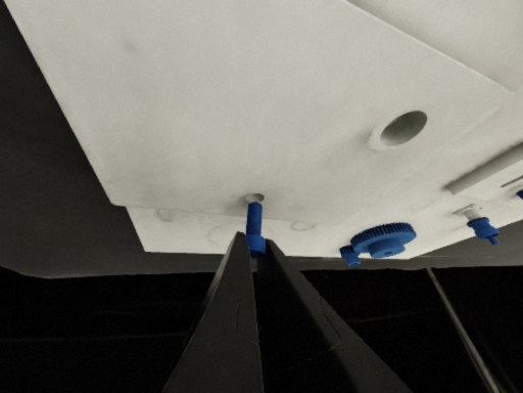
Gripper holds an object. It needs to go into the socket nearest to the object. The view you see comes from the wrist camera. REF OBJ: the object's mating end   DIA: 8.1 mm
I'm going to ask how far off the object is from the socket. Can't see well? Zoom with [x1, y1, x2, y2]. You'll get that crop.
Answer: [180, 170, 290, 280]
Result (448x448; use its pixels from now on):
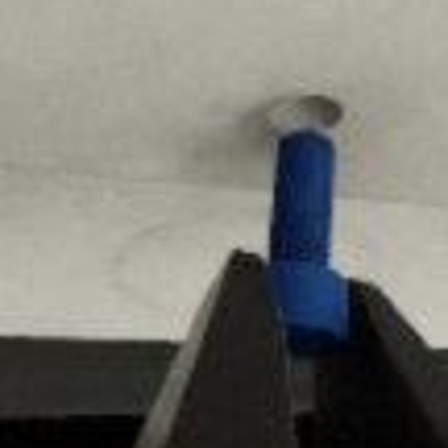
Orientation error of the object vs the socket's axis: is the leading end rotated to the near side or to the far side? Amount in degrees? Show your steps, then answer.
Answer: Leading end at [306, 146]
20 mm back along its center line: [297, 280]
If it were straight, that would be at [316, 280]
The difference has a component of 0.8 px to the near side
At about 3.14 px/mm, that's 0.8 / 3.14 = 0.3 mm
Its tail end leans asin(0.3 / 20) = 1° that way, so its leading end points to the far side
=> Far side, 1°
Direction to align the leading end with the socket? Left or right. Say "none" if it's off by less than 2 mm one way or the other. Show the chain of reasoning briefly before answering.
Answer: Leading end at [306, 146], socket at [311, 115]
Gap along the axis ≈ 4.1 mm
Pushed straight in, it lands at [304, 122]
Its miss has a component of 6.7 px left
Scale that way ≈ 7.0 px/mm
Offset = 6.7 / 7.0 = 1.0 mm
=> none
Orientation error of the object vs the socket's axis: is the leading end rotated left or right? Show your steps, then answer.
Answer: Leading end at [306, 146]
20 mm back along its center line: [297, 280]
If it were straight, that would be at [316, 280]
The difference has a component of 19.3 px left
At about 7.97 px/mm, that's 19.3 / 7.97 = 2.4 mm
Its tail end leans asin(2.4 / 20) = 7° that way, so its leading end points right
=> Right
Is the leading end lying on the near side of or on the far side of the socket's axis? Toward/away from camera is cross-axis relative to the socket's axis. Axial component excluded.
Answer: Far side
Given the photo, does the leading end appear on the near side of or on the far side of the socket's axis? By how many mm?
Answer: Far side, 1.7 mm
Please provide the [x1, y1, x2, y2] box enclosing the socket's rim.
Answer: [279, 96, 342, 132]
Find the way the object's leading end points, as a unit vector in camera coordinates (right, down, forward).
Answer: [0.04, -0.81, 0.59]
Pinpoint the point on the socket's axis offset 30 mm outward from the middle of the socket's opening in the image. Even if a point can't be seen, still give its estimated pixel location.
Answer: [327, 321]
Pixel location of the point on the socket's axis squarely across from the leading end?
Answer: [313, 139]
